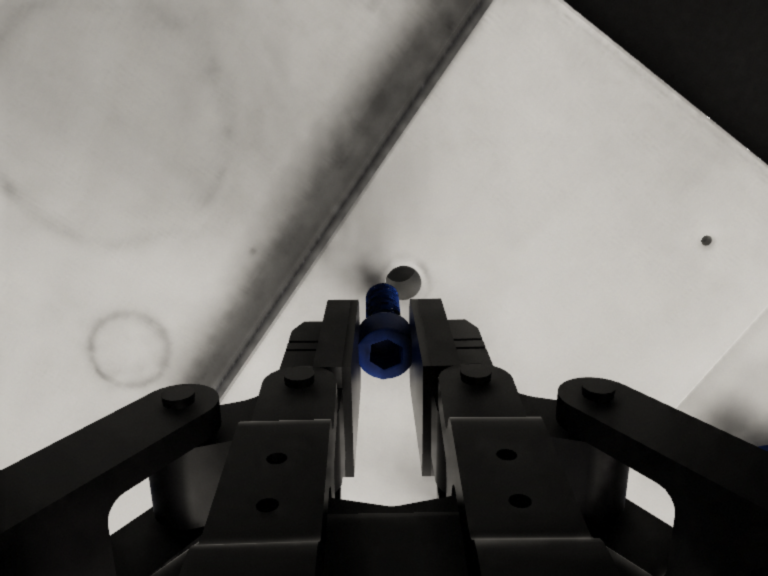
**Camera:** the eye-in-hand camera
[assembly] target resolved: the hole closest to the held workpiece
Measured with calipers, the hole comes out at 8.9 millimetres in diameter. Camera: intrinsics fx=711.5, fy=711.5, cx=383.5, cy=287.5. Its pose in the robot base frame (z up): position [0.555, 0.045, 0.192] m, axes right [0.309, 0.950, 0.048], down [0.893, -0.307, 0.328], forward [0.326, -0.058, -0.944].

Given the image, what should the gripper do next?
Swing the held workpiece's rear end 2° right and 6° to the near side, pivoting on its leading end. Move the held workpiece 5.8 mm right and 1.2 mm to the near side. Then push it straight in.

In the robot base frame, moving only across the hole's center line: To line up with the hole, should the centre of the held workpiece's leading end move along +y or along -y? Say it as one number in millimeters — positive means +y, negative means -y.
6.0

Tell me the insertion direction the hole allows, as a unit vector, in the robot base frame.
[0.00, 0.00, -1.00]

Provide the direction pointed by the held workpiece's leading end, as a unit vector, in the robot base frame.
[-0.10, 0.05, -0.99]
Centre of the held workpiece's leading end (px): [382, 296]
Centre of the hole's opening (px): [403, 283]
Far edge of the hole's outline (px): [406, 299]
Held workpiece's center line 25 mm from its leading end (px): [385, 347]
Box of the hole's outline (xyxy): [385, 266, 420, 299]
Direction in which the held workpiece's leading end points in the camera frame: [-0.03, -0.43, 0.90]
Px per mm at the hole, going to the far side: 3.7
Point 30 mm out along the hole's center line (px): [413, 327]
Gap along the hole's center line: 4.1 mm
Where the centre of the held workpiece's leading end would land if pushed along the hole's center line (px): [381, 291]
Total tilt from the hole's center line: 7°
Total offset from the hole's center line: 6.0 mm
